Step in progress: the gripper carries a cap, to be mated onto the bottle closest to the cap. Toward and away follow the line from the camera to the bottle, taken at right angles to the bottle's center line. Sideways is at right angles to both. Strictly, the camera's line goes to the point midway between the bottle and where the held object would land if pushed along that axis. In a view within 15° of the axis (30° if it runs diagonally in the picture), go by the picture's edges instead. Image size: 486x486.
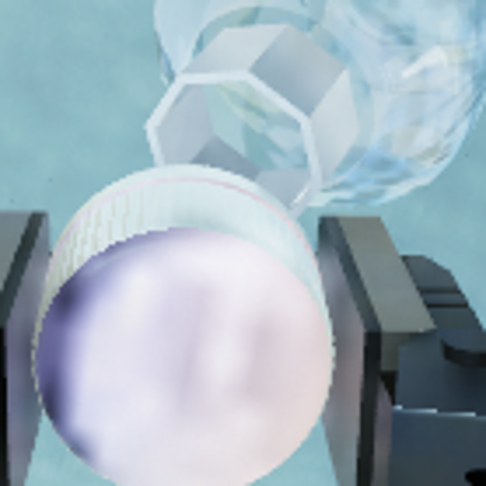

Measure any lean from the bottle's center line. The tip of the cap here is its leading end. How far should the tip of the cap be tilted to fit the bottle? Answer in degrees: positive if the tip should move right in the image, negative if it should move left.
+12.0°
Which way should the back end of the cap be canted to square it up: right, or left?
It should be canted left.
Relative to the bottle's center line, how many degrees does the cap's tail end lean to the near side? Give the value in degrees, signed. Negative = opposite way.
24.6
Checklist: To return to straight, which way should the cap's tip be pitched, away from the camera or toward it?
The tip should be pitched 24.6° toward the camera.
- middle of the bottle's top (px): [232, 155]
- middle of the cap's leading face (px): [183, 296]
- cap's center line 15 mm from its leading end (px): [183, 348]
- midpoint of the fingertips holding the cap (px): [183, 311]
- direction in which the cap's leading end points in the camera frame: [-0.03, -0.30, 0.95]
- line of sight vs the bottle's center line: 36.0°
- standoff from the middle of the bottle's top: 33.2 mm
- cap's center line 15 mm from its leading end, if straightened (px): [128, 371]
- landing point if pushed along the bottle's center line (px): [280, 165]
